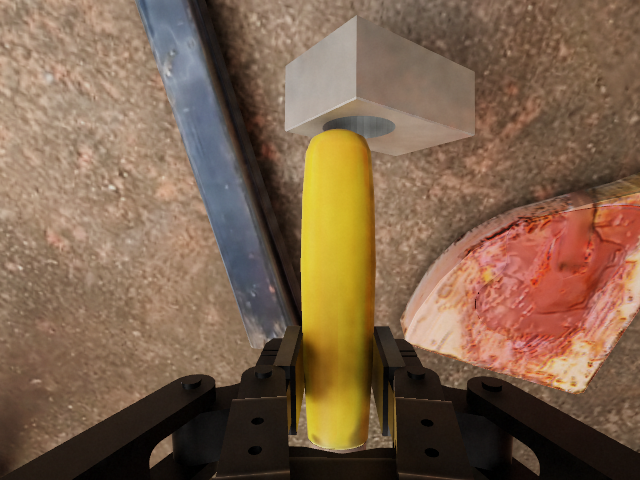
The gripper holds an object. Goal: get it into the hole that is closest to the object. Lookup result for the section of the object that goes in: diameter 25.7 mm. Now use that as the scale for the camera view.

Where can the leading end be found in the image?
(338, 134)
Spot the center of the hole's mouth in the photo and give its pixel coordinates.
(358, 128)
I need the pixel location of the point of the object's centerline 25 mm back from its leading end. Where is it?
(338, 198)
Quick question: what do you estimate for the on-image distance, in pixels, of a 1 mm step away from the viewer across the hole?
0.8
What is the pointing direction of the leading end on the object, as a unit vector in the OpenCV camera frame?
[0.01, -0.99, 0.11]
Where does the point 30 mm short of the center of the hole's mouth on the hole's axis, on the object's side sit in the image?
(358, 204)
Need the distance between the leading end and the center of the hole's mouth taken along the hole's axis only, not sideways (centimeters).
0.35 cm
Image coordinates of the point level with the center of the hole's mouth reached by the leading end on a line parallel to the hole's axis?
(338, 125)
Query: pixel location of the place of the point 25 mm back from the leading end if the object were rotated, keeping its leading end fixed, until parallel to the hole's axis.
(337, 199)
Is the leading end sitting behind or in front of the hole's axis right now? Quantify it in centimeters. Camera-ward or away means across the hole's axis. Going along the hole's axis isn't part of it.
In front, 0.35 cm
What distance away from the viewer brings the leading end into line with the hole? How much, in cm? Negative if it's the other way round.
+0.35
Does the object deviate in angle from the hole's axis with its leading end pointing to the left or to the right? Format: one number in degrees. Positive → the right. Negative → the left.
0
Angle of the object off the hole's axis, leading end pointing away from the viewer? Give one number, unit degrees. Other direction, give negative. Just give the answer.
+4
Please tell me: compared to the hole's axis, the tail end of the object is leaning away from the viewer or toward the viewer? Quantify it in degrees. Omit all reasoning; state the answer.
Toward, 4 deg
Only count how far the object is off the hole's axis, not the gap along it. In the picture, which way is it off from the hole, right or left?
left
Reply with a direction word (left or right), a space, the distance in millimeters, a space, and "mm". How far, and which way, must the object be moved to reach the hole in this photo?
right 7.8 mm
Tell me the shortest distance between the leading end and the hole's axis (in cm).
0.86 cm
